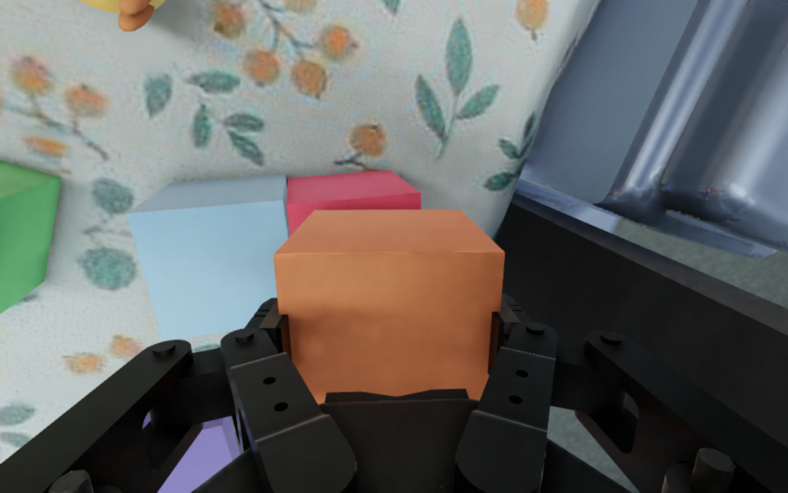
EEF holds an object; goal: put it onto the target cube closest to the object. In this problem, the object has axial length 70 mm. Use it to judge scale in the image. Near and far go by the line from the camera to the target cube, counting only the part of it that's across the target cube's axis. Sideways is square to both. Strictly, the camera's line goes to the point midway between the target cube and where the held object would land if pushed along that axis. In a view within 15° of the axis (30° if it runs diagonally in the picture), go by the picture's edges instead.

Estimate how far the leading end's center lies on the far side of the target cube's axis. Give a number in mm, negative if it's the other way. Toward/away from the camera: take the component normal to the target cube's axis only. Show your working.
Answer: Leading end at (388, 278), target cube at (360, 260)
Gap along the axis ≈ 24.6 mm
Pushed straight on, it lands at (378, 259)
Its miss has a component of 6.9 px farther from the camera
Scale that way ≈ 1.63 px/mm
Offset = 6.9 / 1.63 = 4.2 mm
=> 4.2
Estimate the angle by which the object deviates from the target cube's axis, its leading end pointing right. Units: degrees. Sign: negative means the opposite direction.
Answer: 10
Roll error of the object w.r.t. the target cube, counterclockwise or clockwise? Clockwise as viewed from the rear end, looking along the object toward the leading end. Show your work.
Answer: Across its leading end, its midline runs from (317, 279) to (457, 277)
Matched to the target cube, that would run from (318, 282) to (457, 275)
So it's rolled about 2° clockwise
=> clockwise
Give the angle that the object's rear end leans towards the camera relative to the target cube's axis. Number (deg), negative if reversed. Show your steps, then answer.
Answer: Leading end at (388, 278)
50 mm back along its center line: (389, 326)
If it were straight, that would be at (417, 334)
The difference has a component of 17.7 px closer to the camera
At about 2.16 px/mm, that's 17.7 / 2.16 = 8.2 mm
Its rear end leans asin(8.2 / 50) = 9° that way, so its leading end points farther from the camera
=> 9
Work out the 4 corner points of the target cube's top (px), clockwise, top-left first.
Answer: (285, 204), (421, 191), (422, 306), (302, 325)
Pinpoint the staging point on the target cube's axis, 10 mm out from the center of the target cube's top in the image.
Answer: (363, 267)
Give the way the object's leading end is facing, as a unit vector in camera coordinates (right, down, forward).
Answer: [-0.03, -0.28, 0.96]
